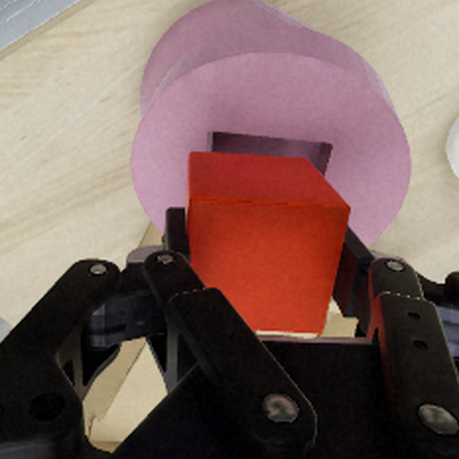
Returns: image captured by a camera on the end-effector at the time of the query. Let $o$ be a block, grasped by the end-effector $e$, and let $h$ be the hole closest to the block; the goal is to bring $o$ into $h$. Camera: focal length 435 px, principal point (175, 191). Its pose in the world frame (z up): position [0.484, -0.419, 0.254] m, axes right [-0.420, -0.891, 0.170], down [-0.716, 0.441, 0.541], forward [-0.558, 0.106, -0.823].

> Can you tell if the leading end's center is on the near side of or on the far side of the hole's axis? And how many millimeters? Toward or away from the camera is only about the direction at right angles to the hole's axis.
2 mm to the far side
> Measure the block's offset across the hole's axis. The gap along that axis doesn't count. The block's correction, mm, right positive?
7 mm
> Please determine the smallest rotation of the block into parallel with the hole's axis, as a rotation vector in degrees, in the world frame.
[-15, -11, 5]
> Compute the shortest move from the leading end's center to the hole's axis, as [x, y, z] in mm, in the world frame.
[-0.6, -7.3, 2.9]
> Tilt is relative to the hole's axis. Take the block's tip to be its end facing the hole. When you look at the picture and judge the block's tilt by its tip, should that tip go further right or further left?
The tip should go further right.
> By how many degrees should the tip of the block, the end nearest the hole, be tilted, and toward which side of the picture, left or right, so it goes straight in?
10° to the right
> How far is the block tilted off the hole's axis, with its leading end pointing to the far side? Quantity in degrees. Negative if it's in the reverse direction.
17
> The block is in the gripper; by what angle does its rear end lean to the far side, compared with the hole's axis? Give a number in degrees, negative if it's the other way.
-17
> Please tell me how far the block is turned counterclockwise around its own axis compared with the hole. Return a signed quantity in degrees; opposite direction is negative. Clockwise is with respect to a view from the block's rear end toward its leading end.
-1
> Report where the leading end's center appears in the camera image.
(241, 208)
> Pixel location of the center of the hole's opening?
(260, 185)
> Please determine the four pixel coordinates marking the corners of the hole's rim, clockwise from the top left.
(206, 130), (333, 143), (308, 234), (201, 219)
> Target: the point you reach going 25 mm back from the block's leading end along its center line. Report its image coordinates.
(248, 234)
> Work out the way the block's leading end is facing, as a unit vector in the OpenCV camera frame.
[0.03, -0.37, 0.93]
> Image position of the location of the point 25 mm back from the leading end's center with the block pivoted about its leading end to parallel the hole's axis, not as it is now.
(236, 248)
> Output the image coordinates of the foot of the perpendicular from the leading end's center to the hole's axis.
(259, 205)
